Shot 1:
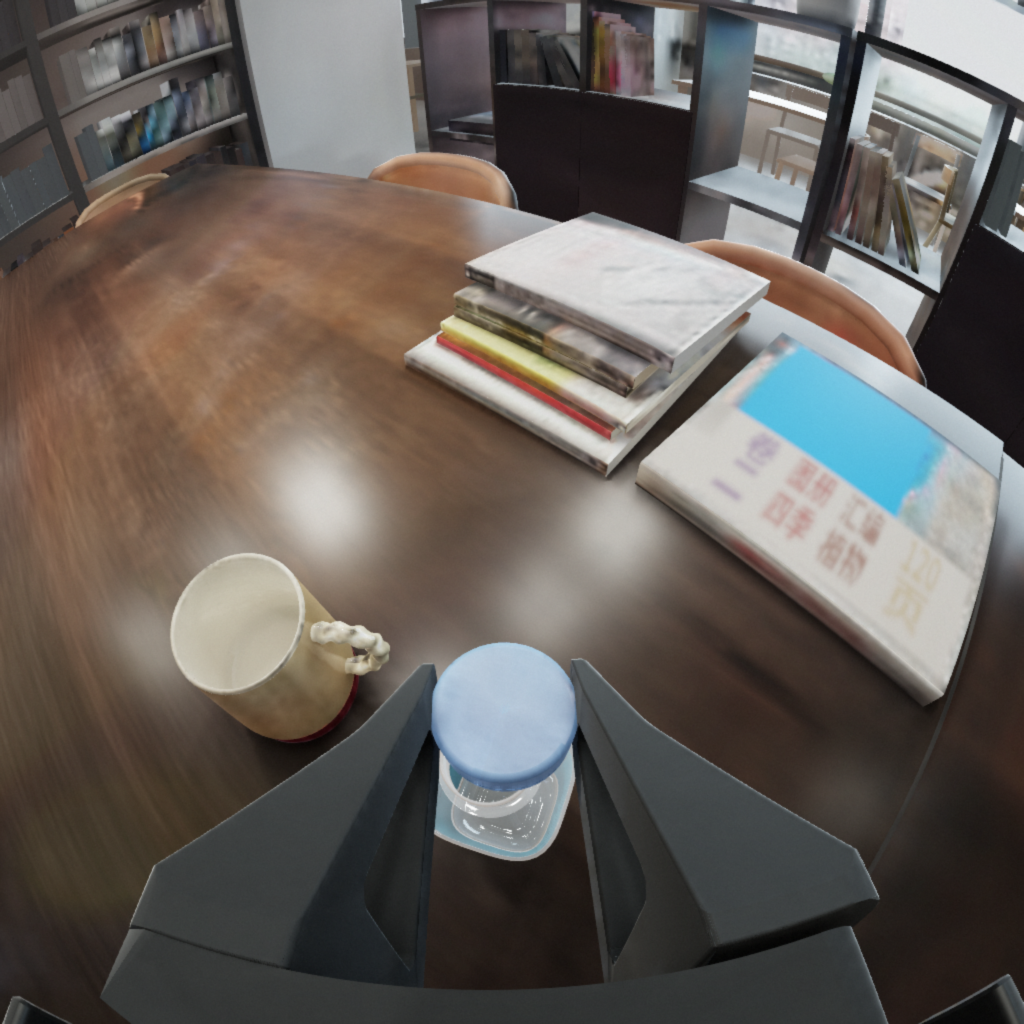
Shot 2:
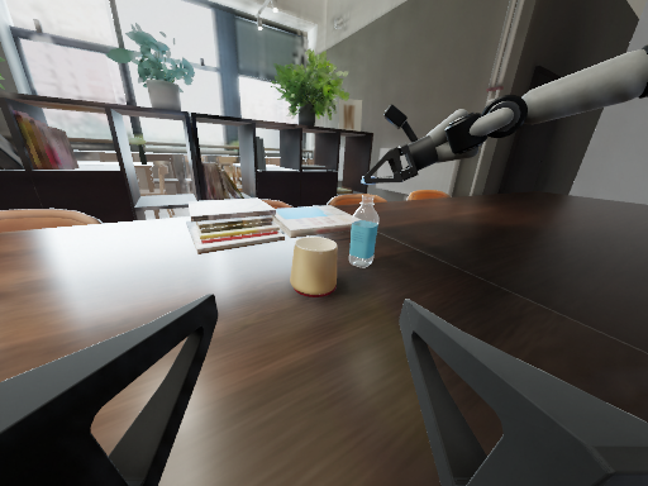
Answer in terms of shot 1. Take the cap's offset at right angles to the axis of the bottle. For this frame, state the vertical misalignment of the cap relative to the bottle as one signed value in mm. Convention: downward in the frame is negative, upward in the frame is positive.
+2.8 mm
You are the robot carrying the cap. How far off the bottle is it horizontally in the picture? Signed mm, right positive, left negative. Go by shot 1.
+6.2 mm
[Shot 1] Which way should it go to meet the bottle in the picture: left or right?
Left
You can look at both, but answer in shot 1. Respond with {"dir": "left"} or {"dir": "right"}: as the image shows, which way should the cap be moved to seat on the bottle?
{"dir": "left"}
